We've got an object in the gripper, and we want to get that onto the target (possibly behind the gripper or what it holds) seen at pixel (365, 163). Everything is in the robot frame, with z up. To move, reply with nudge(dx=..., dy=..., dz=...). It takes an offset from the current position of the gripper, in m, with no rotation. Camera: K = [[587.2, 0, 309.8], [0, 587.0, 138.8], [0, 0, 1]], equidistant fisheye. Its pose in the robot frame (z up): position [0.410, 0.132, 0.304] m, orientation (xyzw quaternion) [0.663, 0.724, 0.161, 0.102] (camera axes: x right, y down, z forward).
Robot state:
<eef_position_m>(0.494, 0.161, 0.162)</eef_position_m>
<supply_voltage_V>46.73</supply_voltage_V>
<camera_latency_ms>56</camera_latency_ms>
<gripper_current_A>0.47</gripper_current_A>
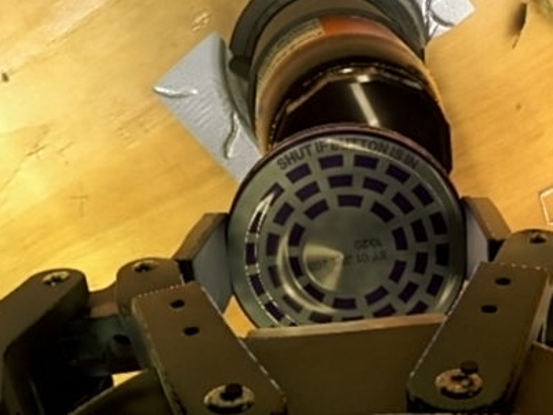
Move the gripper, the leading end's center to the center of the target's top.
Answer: nudge(dx=-0.009, dy=0.009, dz=-0.036)
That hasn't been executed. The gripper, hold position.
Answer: nudge(dx=0.000, dy=0.000, dz=0.000)
